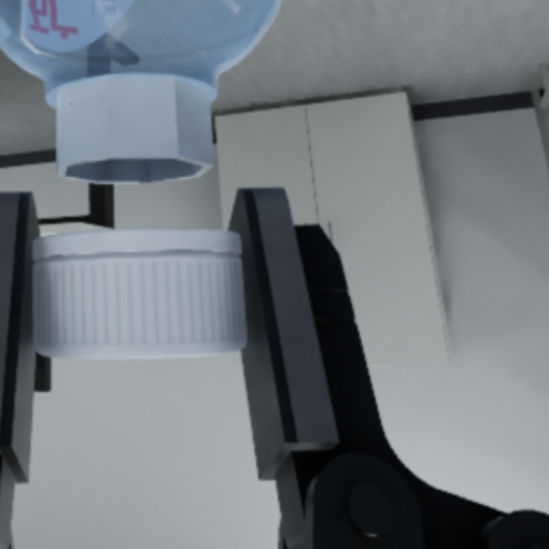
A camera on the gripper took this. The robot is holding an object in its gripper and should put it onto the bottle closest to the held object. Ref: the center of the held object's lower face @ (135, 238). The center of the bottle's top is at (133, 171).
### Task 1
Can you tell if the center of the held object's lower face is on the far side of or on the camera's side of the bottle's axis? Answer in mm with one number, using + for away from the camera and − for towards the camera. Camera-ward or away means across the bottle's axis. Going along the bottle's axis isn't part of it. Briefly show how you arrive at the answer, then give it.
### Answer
Leading end at (135, 238), bottle at (133, 171)
Gap along the axis ≈ 11.4 mm
Pushed straight on, it lands at (133, 167)
Its miss has a component of 4.2 px towards the camera
Scale that way ≈ 1.07 px/mm
Offset = 4.2 / 1.07 = 3.9 mm
Final answer: -3.9

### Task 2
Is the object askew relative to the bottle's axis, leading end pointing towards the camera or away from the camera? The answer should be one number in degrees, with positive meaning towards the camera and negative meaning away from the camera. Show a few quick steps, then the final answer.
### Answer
If it were straight, the object would be seen about 85° from end-on
It's seen about 85° from end-on
Its back end leans 85 - 85 = 0°
Final answer: 0
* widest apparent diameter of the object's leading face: 208 px
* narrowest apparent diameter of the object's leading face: 19 px
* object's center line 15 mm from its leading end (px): (139, 338)
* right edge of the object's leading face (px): (239, 235)
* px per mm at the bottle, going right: 5.9
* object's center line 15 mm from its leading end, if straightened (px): (139, 338)
